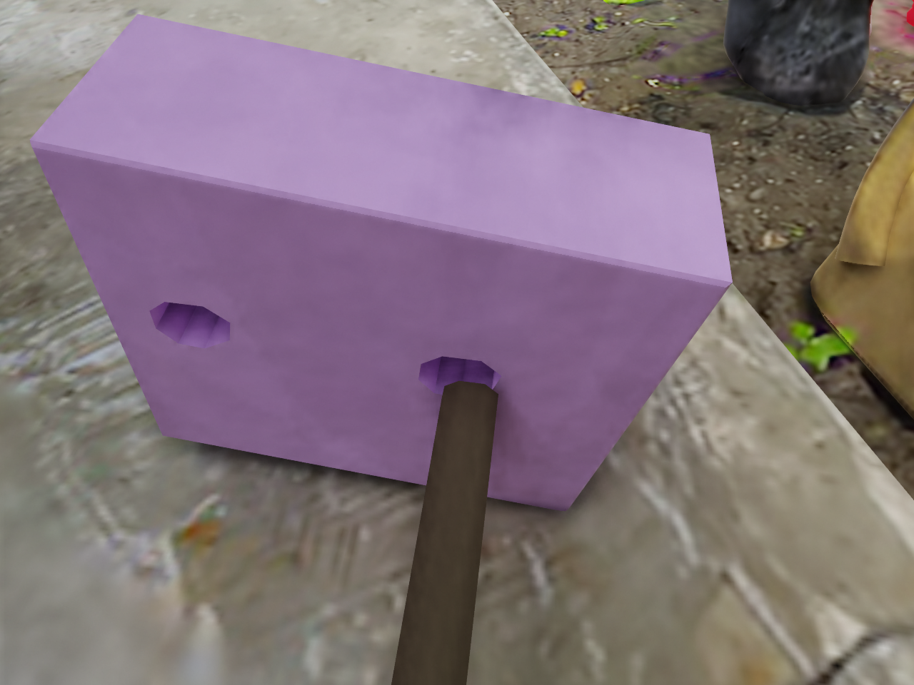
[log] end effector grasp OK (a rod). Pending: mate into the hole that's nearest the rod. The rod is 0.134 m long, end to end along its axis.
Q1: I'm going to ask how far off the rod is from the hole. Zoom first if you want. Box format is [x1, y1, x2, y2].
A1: [320, 250, 610, 540]
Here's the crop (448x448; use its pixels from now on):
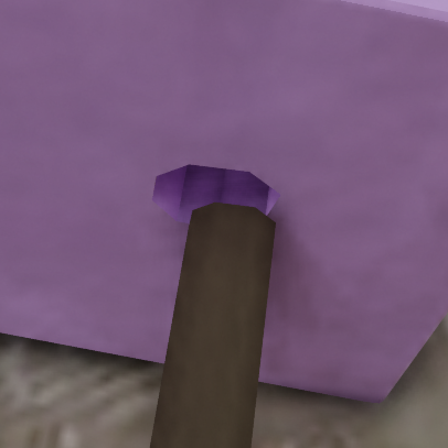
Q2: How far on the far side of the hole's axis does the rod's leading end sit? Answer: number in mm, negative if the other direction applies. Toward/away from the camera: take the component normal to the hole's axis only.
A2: +2
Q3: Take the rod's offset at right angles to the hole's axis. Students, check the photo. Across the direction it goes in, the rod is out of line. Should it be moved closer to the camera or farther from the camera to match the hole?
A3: Closer
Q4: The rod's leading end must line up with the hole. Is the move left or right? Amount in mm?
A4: Left, 3 mm
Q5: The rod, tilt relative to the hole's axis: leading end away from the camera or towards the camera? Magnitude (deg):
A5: Away, 5 degrees
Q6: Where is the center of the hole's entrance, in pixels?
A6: [214, 198]
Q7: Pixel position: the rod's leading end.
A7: [231, 225]
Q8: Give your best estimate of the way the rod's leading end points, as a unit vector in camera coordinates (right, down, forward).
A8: [0.13, -0.74, 0.66]
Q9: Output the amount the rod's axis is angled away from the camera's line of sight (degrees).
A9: 53 degrees
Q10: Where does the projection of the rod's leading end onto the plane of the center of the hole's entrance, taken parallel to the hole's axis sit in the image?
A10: [234, 208]
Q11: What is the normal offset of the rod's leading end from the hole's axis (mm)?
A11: 3 mm
